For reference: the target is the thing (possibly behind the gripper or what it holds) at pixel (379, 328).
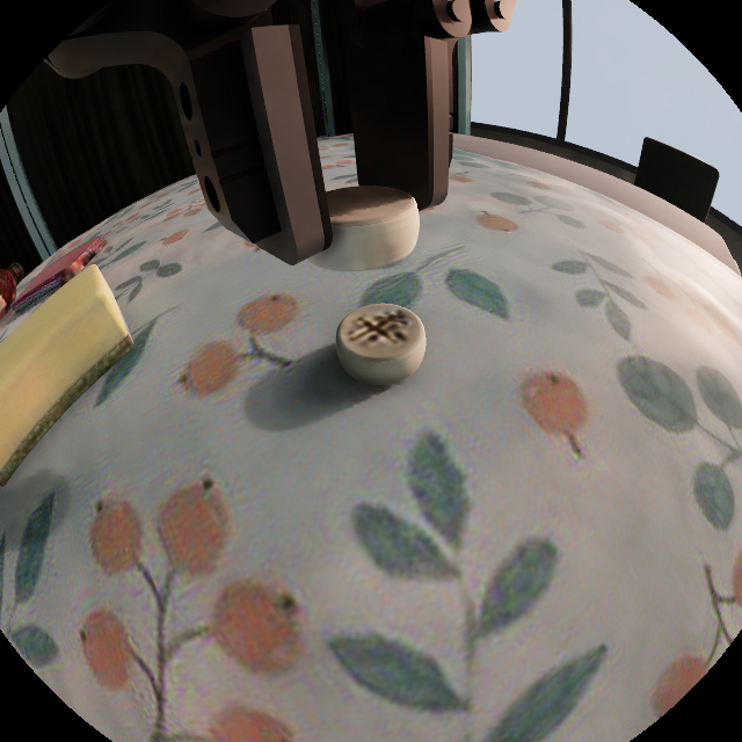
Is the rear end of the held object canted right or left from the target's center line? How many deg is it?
0.0°

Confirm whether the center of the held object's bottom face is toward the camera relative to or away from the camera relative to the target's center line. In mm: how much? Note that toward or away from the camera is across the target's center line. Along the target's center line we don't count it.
Toward, 2.1 mm

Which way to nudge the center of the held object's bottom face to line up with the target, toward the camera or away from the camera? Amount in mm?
Away, 2.1 mm

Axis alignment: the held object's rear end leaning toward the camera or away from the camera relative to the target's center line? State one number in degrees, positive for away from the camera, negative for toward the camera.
-1.0
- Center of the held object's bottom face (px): (359, 244)
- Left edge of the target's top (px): (335, 331)
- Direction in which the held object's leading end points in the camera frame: [0.07, 0.64, 0.76]
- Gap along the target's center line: 25.7 mm
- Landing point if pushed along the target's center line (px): (368, 334)
